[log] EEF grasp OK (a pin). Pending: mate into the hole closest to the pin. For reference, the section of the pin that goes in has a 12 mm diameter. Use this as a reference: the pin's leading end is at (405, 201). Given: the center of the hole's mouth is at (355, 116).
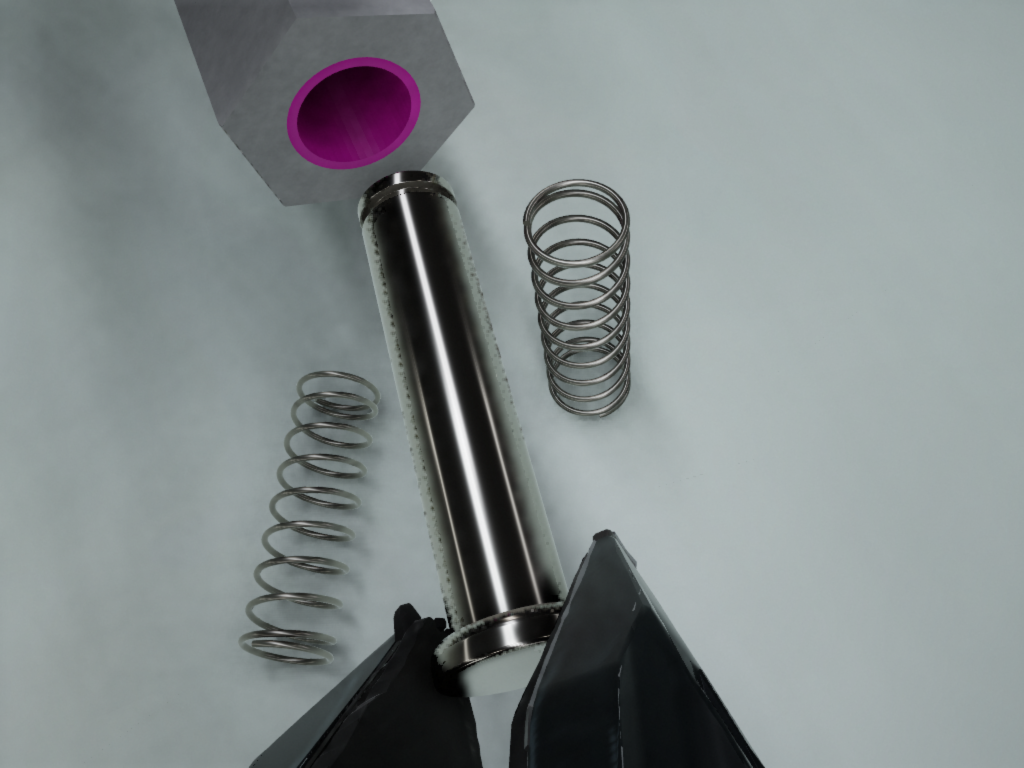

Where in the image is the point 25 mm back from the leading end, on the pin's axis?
(449, 372)
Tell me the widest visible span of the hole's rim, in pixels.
118
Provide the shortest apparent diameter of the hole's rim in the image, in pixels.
90
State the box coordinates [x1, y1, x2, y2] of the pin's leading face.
[356, 166, 453, 233]
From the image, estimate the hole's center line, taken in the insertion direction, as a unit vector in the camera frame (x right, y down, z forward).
[-0.38, -0.79, 0.48]
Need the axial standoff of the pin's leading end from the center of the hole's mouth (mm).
20
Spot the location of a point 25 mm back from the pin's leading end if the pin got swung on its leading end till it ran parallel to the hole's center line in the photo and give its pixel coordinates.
(480, 359)
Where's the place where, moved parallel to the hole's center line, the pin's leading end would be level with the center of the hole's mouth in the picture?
(355, 95)
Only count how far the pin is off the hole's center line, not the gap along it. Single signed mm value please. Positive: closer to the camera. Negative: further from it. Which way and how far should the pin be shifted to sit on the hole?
-3
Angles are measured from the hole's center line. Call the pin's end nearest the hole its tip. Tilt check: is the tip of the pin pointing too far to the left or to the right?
right
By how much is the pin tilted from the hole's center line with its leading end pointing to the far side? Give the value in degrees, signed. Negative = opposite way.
0
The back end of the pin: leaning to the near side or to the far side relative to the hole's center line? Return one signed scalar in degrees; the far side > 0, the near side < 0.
0
